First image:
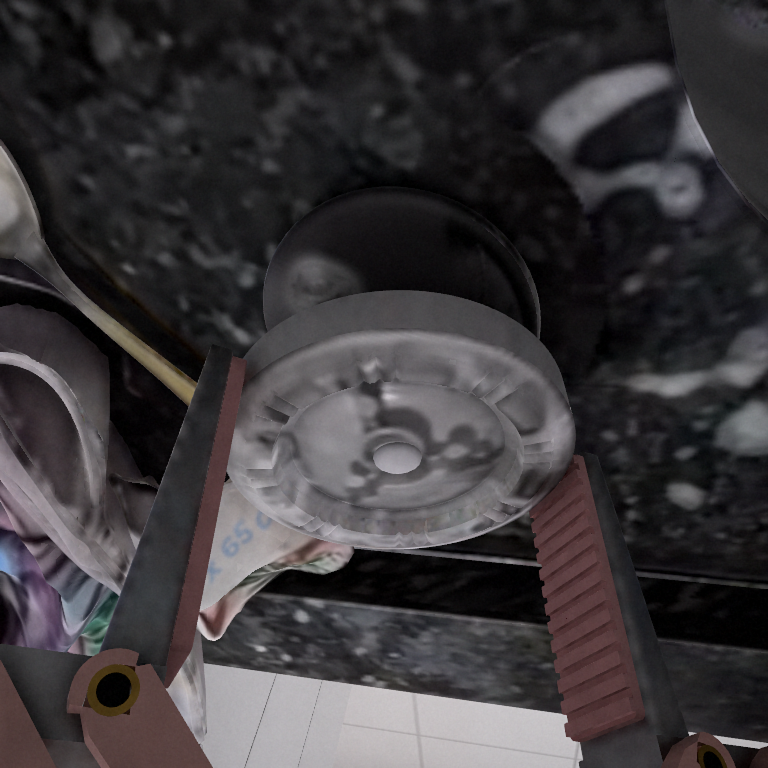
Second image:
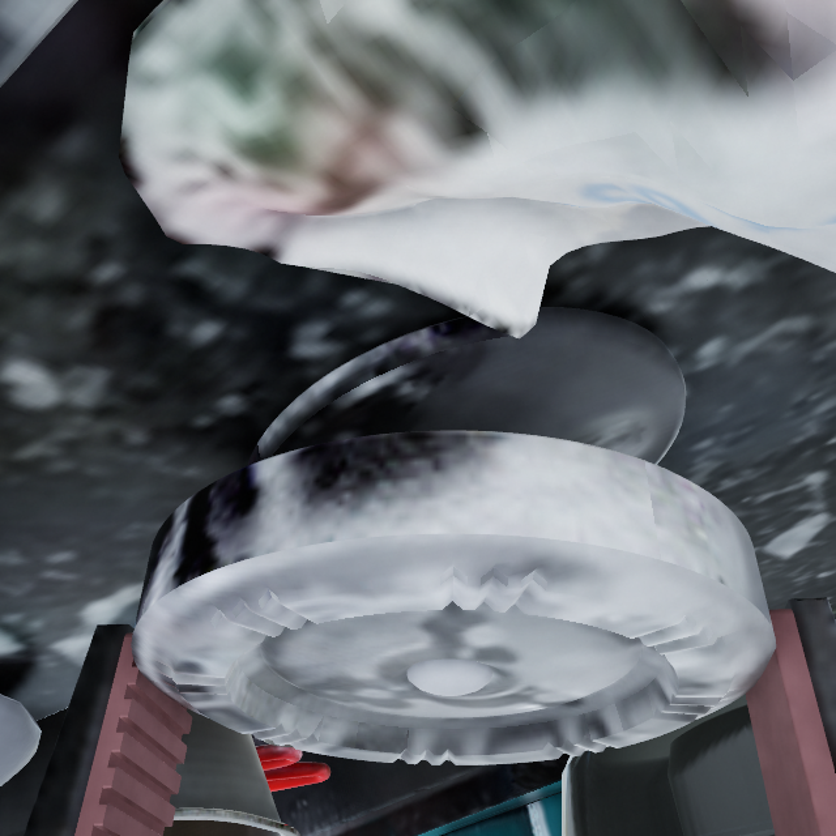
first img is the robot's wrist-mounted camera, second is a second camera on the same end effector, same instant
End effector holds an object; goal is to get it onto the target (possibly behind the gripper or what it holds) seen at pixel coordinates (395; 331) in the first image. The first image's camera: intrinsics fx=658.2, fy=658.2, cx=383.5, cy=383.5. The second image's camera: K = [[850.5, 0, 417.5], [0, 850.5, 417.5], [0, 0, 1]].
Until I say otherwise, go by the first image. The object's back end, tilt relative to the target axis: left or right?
Right
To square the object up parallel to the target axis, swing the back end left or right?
Left
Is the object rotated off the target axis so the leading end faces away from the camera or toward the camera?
Toward
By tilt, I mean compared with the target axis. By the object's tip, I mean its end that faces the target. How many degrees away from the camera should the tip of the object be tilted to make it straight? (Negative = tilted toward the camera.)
6.7°
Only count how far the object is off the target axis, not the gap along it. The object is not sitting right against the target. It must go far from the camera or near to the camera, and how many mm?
Near to the camera, by 11 mm.
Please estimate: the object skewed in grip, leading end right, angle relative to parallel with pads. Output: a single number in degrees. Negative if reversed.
0.4
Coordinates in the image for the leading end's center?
(396, 420)
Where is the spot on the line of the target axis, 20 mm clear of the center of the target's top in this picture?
(379, 378)
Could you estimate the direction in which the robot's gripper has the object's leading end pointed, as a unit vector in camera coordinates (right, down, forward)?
[-0.01, -0.72, 0.69]
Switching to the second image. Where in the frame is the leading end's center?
(448, 593)
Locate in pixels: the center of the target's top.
(474, 482)
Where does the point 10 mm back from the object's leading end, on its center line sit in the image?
(449, 666)
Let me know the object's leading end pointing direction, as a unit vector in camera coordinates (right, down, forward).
[0.01, -0.81, 0.58]
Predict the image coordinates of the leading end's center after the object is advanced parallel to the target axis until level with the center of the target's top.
(414, 469)
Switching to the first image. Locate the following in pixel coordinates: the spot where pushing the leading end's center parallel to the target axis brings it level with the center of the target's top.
(409, 372)
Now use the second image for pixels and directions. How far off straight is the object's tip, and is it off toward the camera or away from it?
4.4°, away from the camera
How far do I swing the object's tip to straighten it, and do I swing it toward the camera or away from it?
4.4°, toward the camera
